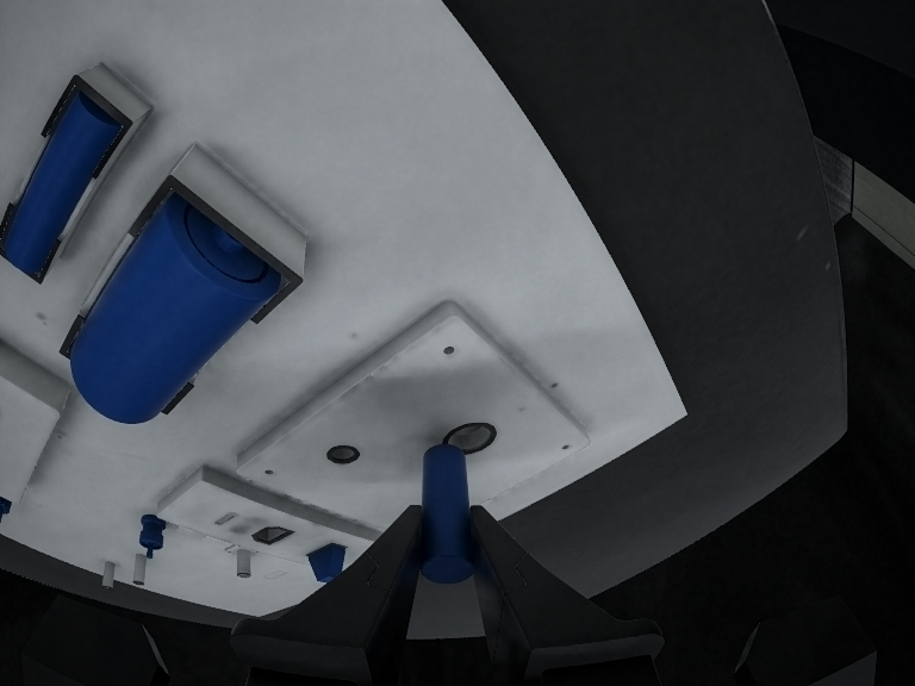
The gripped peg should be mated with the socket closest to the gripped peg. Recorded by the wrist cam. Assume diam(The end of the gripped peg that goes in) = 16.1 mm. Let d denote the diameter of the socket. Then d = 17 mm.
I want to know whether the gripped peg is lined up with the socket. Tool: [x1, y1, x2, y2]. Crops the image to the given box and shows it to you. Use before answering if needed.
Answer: [320, 350, 540, 570]
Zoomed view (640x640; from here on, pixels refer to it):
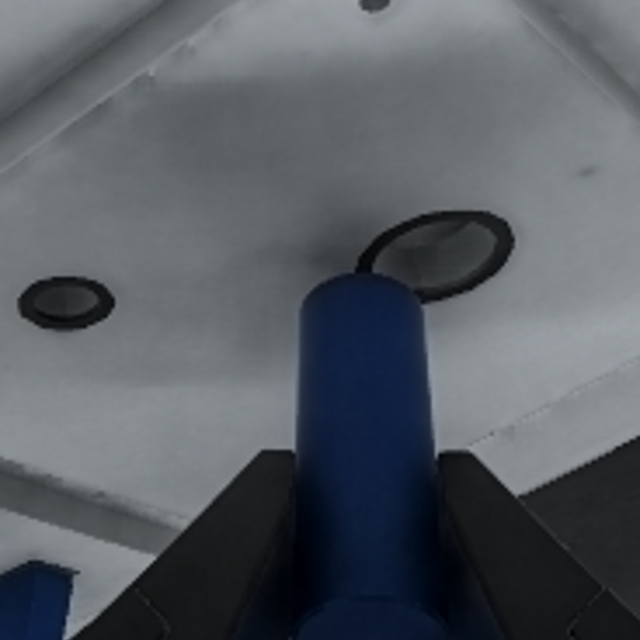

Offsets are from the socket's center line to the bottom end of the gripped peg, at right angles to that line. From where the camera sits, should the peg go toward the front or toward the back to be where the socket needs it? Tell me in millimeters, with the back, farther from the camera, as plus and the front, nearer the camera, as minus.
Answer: +4 mm

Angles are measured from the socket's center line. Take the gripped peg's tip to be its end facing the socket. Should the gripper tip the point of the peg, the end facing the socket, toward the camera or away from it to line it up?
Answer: Toward the camera

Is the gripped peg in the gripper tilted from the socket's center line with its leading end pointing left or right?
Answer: right

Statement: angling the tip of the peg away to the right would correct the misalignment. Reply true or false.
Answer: false

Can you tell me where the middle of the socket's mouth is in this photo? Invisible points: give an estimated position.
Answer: [435, 258]

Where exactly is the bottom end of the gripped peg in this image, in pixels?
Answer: [361, 316]

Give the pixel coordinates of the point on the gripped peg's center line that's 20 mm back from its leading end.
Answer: [364, 430]

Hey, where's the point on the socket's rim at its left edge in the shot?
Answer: [373, 274]

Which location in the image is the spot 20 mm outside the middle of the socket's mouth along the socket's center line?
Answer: [472, 385]

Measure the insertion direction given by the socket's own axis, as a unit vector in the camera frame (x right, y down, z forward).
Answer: [-0.21, -0.68, 0.70]

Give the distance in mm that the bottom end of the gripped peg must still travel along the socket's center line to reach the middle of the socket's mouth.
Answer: 8 mm

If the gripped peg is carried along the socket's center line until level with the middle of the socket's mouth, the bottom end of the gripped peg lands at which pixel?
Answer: [348, 262]

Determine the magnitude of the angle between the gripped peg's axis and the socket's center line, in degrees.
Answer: 19 degrees
